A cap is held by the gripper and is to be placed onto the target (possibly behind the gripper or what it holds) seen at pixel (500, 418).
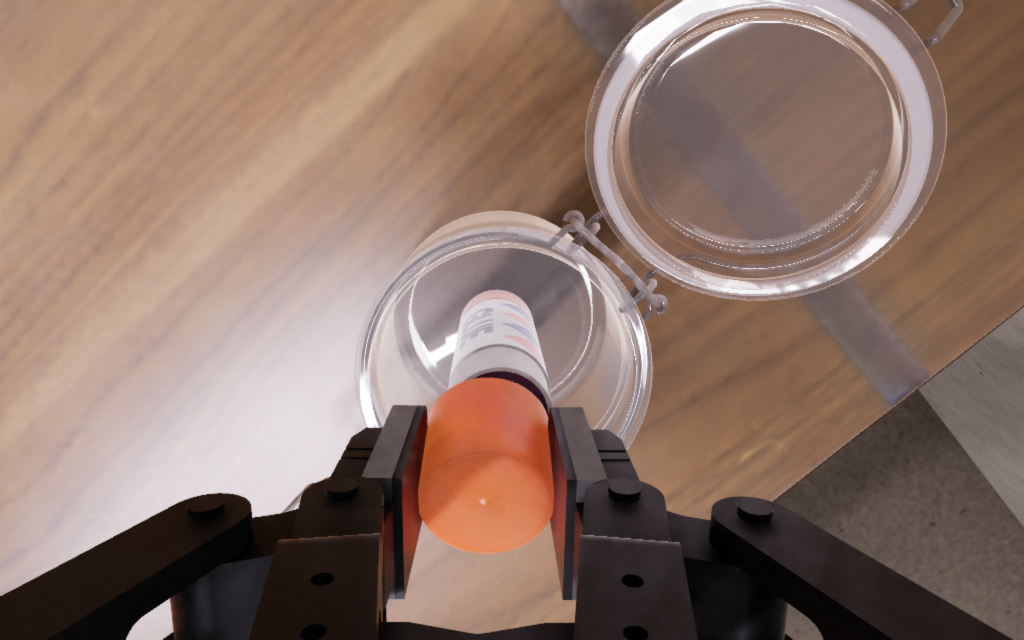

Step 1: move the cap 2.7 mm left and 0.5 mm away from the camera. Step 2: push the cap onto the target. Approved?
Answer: No. That move goes the wrong way. Tilt the cap's tail end 15 degrees towards the camera, pivoting on its leading end. Move the cap 2.7 mm right and 0.5 mm away from the camera. Then slide it straight on.

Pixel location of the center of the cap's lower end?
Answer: [488, 429]

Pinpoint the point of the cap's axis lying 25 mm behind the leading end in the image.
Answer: [485, 506]

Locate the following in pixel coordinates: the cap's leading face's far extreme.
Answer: [489, 477]

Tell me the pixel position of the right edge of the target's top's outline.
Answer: [554, 417]

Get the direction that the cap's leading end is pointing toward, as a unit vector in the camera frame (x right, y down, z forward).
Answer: [-0.01, -0.46, 0.89]

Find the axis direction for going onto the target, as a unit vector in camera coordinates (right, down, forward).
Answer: [-0.03, -0.22, 0.98]

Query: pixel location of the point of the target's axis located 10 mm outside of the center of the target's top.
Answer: [500, 434]

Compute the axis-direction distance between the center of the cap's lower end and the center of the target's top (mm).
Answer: 7.7 mm

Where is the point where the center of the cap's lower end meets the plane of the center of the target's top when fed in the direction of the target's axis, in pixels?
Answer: [488, 416]

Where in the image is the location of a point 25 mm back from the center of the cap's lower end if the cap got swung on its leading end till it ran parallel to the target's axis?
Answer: [488, 476]
